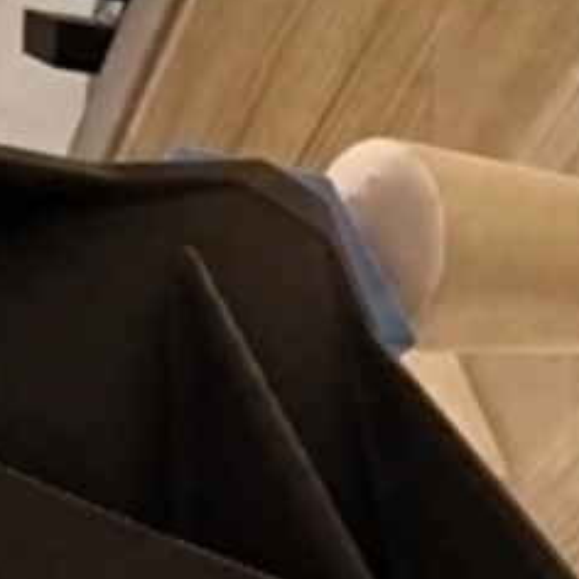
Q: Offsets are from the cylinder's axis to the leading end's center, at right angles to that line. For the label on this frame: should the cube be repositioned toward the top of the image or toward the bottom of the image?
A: Top

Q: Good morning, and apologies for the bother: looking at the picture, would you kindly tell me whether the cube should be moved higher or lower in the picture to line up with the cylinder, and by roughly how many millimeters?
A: Higher, by 10.5 mm

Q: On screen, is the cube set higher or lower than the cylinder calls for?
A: lower

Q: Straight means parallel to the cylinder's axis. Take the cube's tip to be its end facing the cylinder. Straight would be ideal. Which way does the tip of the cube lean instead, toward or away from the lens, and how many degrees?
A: Away from the lens, 15°

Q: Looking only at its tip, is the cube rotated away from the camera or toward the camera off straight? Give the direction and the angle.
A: Away from the camera, 15°

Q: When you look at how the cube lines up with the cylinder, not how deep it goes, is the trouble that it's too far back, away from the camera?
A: Yes

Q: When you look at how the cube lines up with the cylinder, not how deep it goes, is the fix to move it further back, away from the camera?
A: No
